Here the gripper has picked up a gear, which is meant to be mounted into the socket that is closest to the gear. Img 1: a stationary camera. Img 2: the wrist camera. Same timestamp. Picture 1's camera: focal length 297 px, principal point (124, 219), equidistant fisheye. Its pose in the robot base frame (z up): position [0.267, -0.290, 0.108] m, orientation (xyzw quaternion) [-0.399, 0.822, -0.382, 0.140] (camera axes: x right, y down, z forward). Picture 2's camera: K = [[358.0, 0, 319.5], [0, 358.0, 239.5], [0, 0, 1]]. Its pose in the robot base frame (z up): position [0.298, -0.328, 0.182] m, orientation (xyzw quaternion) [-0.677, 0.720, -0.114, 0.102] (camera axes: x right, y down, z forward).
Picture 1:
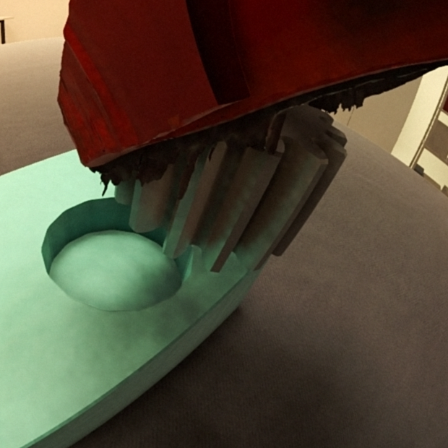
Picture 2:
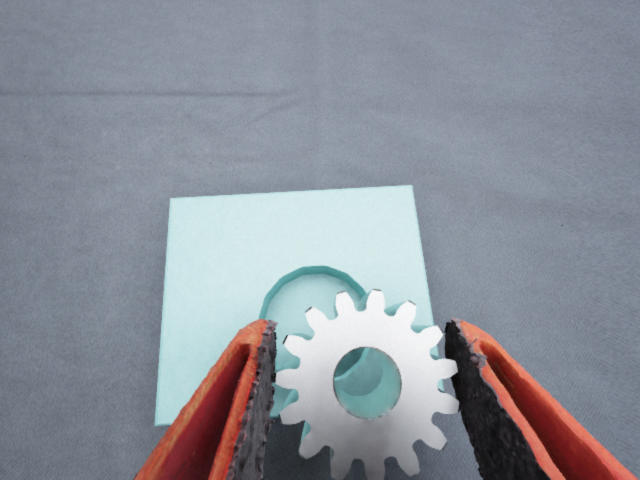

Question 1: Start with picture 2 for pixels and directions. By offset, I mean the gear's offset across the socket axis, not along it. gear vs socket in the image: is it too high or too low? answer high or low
low

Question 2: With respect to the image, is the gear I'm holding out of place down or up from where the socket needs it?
down

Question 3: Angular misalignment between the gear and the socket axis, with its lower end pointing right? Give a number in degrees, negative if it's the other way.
1

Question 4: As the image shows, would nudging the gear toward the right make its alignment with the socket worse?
Yes
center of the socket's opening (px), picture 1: (118, 244)
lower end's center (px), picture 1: (207, 195)
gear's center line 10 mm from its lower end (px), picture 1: (220, 159)
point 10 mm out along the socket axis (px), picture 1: (120, 217)
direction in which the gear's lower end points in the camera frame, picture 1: [-0.10, 0.69, 0.72]
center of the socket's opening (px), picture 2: (316, 322)
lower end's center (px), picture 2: (357, 368)
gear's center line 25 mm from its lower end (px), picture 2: (366, 381)
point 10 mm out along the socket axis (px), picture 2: (316, 319)
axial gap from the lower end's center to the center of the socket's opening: 23 mm
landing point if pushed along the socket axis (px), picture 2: (350, 366)
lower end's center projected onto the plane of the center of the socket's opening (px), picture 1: (186, 261)
